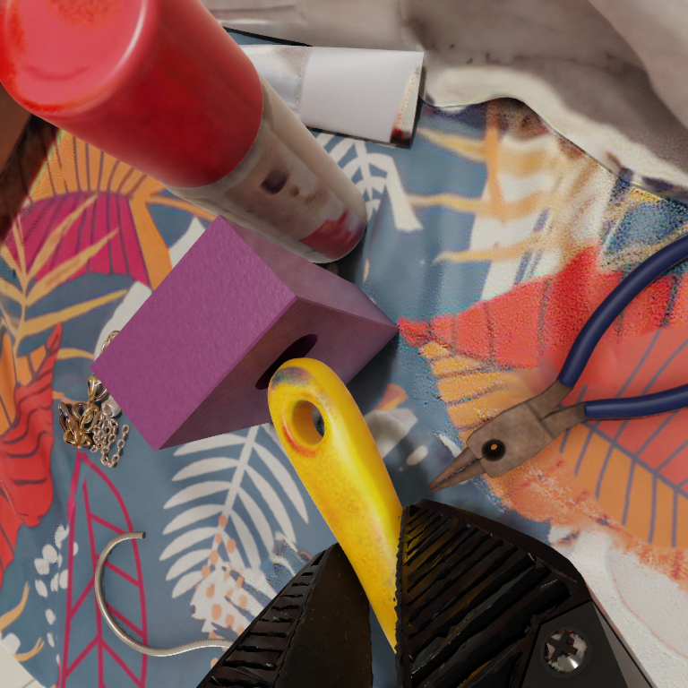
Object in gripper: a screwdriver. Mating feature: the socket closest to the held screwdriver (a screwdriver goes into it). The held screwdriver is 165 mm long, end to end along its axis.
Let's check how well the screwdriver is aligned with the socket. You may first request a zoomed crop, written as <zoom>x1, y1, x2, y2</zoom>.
<zoom>110, 240, 530, 660</zoom>
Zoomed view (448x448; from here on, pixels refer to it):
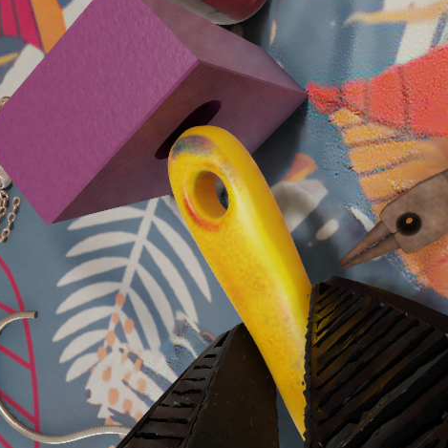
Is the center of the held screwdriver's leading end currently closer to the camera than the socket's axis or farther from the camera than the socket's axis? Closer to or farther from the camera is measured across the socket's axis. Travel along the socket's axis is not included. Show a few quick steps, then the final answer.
Leading end at [189, 128], socket at [188, 130]
Gap along the axis ≈ 2.8 mm
Pushed straight in, it lands at [181, 119]
Its miss has a component of 12.7 px closer to the camera
Scale that way ≈ 1.25 px/mm
Offset = 12.7 / 1.25 = 10.2 mm
Answer: closer
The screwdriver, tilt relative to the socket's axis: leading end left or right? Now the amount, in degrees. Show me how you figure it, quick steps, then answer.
Leading end at [189, 128]
30 mm back along its center line: [250, 251]
If it were straight, that would be at [280, 230]
The difference has a component of 36.2 px left
At about 4.8 px/mm, that's 36.2 / 4.8 = 7.5 mm
Its back end leans asin(7.5 / 30) = 14° that way, so its leading end points right
Answer: right, 14 degrees
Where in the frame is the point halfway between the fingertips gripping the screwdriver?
[292, 315]
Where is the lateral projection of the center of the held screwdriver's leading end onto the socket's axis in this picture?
[196, 138]
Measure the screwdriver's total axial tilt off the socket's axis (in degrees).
15 degrees
